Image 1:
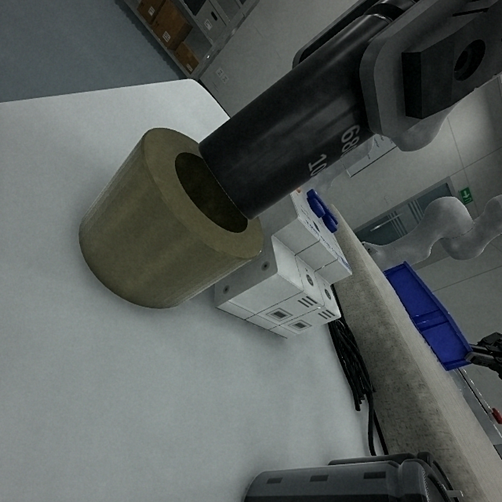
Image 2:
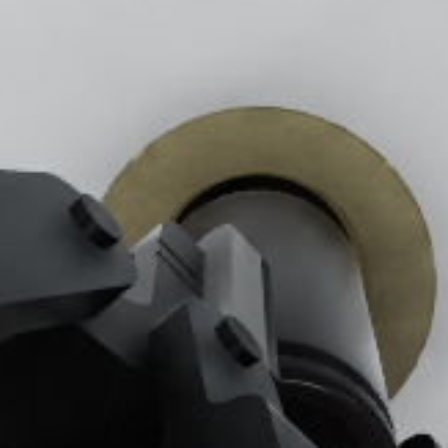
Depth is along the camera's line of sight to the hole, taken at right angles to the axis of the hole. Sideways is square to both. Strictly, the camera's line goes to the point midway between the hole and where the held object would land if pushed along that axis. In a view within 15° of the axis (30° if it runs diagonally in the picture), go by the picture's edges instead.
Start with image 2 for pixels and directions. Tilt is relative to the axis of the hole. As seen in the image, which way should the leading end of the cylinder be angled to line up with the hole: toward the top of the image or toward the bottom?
bottom
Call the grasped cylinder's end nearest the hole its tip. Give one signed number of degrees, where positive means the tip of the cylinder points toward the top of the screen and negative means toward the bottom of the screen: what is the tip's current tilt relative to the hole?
18
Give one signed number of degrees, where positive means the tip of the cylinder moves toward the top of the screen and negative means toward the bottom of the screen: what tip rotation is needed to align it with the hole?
-18
